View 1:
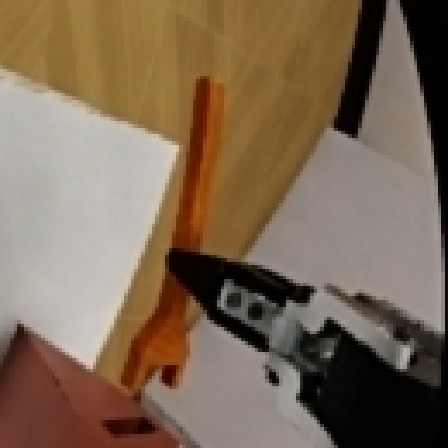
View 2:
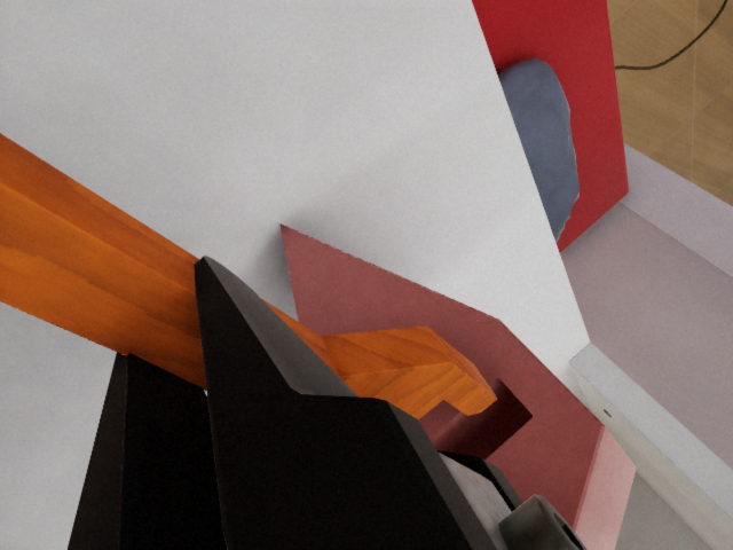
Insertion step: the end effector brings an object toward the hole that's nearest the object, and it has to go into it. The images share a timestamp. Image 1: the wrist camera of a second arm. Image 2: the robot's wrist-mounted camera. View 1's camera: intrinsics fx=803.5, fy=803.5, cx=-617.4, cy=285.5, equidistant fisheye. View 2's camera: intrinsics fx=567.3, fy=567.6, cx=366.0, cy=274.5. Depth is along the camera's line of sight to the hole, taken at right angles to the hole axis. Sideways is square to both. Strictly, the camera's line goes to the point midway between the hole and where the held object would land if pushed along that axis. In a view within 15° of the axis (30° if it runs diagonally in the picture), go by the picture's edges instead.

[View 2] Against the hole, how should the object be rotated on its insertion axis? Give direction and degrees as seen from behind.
Anticlockwise 5°
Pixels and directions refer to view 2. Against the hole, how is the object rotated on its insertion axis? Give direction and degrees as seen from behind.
Clockwise 5°
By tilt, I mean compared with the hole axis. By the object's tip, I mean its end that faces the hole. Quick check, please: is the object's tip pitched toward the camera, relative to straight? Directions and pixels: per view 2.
Yes
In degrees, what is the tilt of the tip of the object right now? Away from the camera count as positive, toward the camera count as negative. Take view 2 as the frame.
-9°
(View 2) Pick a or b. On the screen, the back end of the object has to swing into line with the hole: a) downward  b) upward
a
